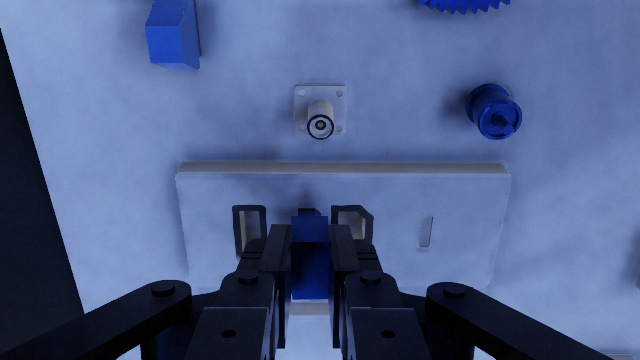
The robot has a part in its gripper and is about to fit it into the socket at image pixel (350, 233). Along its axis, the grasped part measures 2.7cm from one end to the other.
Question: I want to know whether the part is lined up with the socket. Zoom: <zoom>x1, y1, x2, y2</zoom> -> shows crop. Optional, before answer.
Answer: <zoom>230, 130, 430, 330</zoom>
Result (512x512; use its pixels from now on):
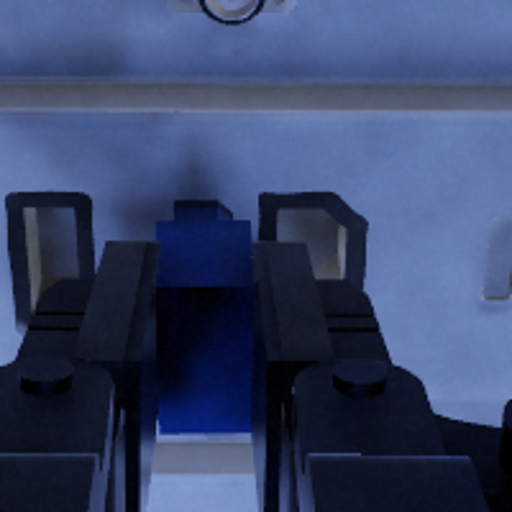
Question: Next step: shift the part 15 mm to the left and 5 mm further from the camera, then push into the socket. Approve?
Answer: Not yet. That move goes the wrong way. Swing the part's tail end 5° further from the camera, pivoting on its leading end. Shift the part 15 mm to the right and 5 mm further from the camera. Then guide it straight in.
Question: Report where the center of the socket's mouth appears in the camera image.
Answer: (309, 264)
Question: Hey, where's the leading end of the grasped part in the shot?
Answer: (204, 253)
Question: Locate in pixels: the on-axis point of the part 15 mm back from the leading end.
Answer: (204, 310)
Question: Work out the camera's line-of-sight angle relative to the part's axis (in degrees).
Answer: 29
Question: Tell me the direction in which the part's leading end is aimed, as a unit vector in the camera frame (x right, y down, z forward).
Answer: [-0.02, -0.40, 0.92]
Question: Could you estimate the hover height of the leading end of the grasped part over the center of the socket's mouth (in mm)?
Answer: 3
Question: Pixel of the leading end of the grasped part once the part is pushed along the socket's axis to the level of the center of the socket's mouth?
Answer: (205, 240)
